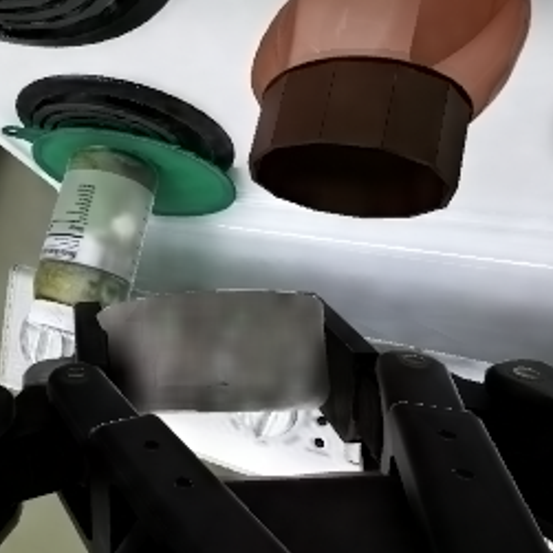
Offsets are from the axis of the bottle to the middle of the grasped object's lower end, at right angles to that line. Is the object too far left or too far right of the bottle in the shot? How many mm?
Left, 25.0 mm
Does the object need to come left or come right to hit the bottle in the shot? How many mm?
Right, 25.0 mm
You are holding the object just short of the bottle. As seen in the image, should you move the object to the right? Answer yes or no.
Yes
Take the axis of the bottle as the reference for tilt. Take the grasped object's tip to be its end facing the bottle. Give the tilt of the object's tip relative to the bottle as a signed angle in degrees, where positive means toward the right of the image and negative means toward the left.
-19°
